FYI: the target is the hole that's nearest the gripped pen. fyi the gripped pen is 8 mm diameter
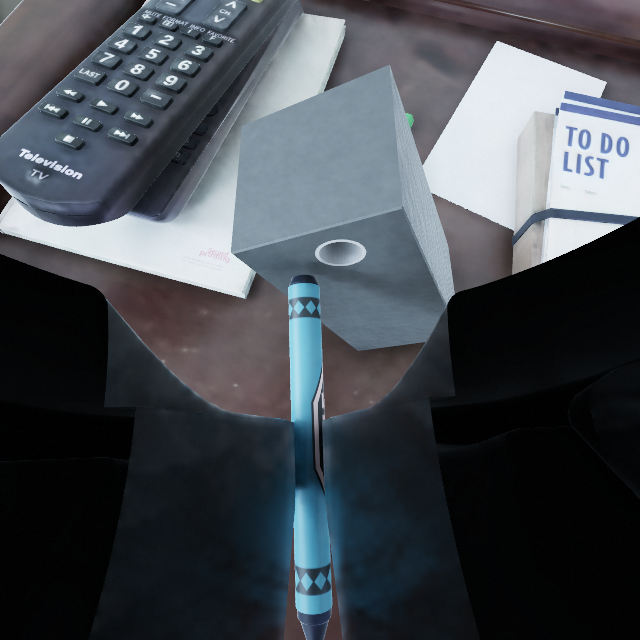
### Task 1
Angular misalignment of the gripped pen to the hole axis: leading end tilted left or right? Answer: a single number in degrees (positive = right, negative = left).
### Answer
-2
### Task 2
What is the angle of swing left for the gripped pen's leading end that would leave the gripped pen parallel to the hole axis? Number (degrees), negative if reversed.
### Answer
-2
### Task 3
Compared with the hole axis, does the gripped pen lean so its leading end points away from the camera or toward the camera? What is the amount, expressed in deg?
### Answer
toward, 9°
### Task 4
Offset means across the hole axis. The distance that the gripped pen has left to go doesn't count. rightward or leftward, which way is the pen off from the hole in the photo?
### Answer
leftward
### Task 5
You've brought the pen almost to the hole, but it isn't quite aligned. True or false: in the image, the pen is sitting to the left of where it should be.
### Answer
True
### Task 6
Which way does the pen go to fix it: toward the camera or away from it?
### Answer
Toward the camera, 4.6 mm.
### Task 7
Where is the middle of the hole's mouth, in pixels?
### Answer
[340, 253]
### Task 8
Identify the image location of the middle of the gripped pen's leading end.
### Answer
[303, 276]
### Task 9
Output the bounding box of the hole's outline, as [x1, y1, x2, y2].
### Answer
[318, 241, 362, 264]
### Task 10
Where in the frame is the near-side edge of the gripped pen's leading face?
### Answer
[303, 272]
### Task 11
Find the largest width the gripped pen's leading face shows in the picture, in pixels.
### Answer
27 px
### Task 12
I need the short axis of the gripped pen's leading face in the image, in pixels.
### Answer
8 px
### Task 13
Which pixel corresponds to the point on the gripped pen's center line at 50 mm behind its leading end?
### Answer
[310, 483]
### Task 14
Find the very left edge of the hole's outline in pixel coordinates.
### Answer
[318, 253]
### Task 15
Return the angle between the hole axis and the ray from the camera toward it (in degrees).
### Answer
59°
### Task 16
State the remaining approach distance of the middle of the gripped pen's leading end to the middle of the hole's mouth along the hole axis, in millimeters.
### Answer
3.9 mm
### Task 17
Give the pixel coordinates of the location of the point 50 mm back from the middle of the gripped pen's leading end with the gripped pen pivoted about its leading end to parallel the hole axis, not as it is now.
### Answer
[300, 487]
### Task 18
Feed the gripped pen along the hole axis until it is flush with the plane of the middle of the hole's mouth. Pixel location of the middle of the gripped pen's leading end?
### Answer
[303, 262]
